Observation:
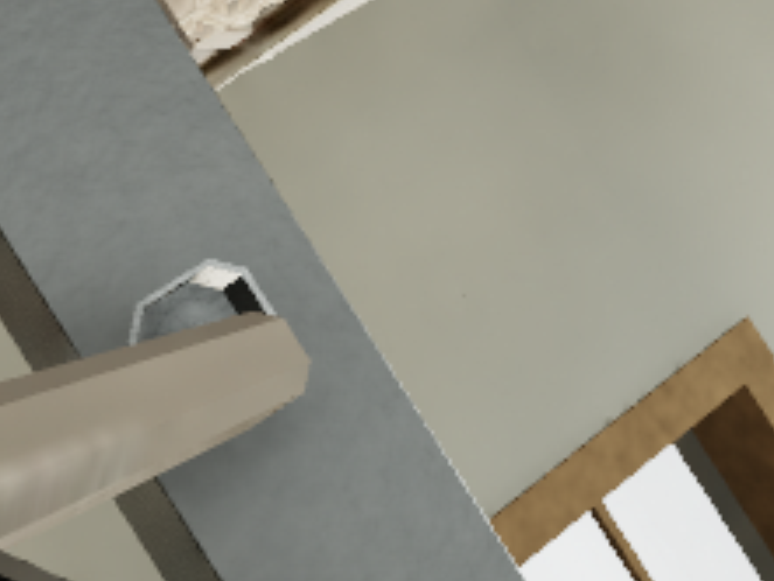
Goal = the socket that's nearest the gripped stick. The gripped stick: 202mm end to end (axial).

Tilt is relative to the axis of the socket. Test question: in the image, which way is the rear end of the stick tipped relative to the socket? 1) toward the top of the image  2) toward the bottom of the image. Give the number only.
2
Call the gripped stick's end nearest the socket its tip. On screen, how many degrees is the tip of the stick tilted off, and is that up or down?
10°, up
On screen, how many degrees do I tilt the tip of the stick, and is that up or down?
10°, down
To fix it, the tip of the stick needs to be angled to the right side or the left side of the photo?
It needs to be angled to the left side.
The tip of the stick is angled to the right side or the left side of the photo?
It is angled to the right side.
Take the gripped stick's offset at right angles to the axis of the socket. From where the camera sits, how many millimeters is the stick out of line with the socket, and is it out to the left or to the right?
1.7 mm, to the right
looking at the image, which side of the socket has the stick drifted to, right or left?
right
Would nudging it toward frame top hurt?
No
